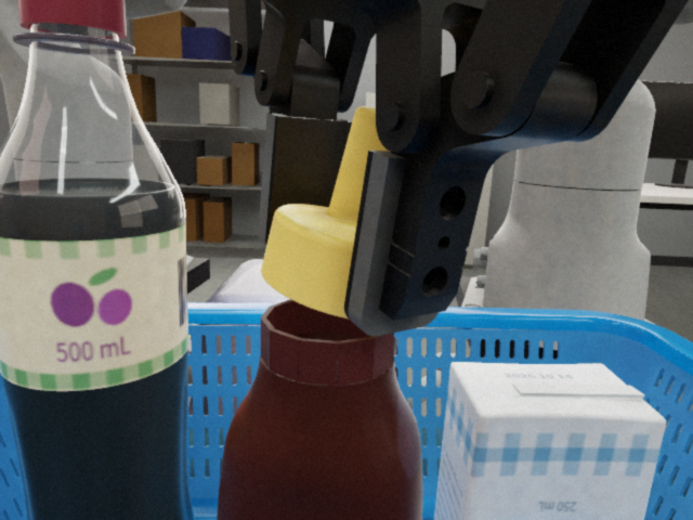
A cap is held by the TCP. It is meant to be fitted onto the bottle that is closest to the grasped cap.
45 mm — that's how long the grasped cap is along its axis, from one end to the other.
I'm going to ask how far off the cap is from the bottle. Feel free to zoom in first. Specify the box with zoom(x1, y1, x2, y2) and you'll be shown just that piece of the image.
zoom(240, 50, 600, 410)
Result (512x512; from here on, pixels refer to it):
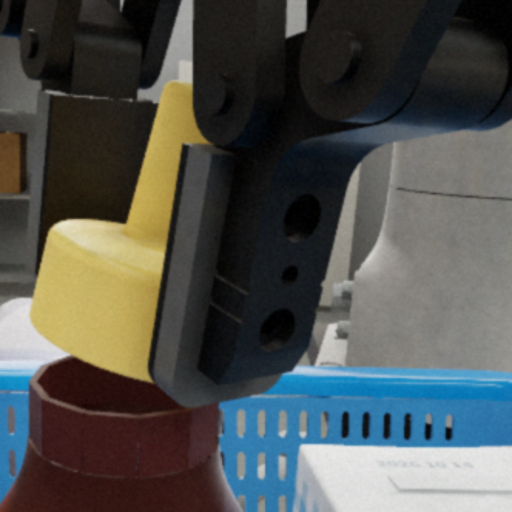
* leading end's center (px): x=139, y=339
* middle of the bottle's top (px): x=126, y=380
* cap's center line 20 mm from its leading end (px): x=169, y=233
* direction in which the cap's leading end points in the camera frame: [-0.26, 0.93, 0.25]
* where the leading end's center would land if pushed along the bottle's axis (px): x=138, y=377
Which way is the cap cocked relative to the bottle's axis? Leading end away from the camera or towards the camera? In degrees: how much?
1 degree away
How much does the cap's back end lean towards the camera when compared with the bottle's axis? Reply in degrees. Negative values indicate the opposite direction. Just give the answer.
+1
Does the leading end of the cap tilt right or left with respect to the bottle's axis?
left
